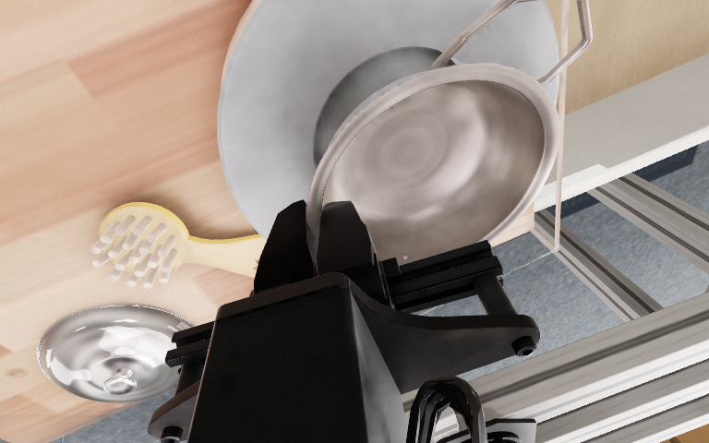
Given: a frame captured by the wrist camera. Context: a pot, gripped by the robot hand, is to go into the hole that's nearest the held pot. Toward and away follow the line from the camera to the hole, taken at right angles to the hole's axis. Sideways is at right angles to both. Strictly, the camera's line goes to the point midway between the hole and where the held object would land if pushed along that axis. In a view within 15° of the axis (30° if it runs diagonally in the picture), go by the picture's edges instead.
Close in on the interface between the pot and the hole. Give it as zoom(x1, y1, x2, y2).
zoom(250, 0, 530, 280)
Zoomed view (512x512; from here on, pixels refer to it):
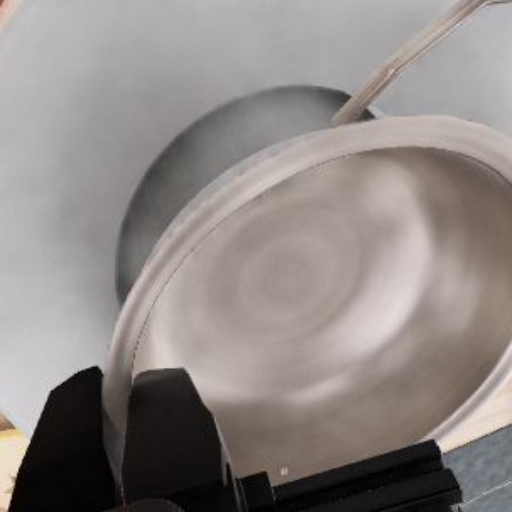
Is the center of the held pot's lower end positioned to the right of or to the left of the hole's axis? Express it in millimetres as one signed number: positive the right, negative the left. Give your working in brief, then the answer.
Leading end at (286, 278), hole at (278, 265)
Gap along the axis ≈ 6.0 mm
Pushed straight in, it lands at (277, 268)
Its miss has a component of 2.6 px to the left
Scale that way ≈ 4.37 px/mm
Offset = 2.6 / 4.37 = 0.6 mm
Final answer: -0.6
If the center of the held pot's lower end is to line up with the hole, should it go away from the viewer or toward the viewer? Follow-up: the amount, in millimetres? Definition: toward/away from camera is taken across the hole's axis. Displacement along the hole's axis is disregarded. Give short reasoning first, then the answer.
Leading end at (286, 278), hole at (278, 265)
Gap along the axis ≈ 6.0 mm
Pushed straight in, it lands at (277, 268)
Its miss has a component of 1.3 px away from the viewer
Scale that way ≈ 3.61 px/mm
Offset = 1.3 / 3.61 = 0.4 mm
Final answer: 0.4 mm toward
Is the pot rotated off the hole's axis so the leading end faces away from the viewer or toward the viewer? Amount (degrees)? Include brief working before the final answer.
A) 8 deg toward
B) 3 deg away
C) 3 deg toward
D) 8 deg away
Leading end at (286, 278)
20 mm back along its center line: (322, 331)
If it were straight, that would be at (322, 318)
The difference has a component of 10.4 px away from the viewer
At about 3.82 px/mm, that's 10.4 / 3.82 = 2.7 mm
Its back end leans asin(2.7 / 20) = 8° that way, so its leading end points toward the viewer
Final answer: A
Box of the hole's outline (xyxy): [115, 85, 429, 402]
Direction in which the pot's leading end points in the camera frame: [-0.27, -0.68, 0.68]
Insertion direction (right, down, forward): [-0.25, -0.56, 0.79]
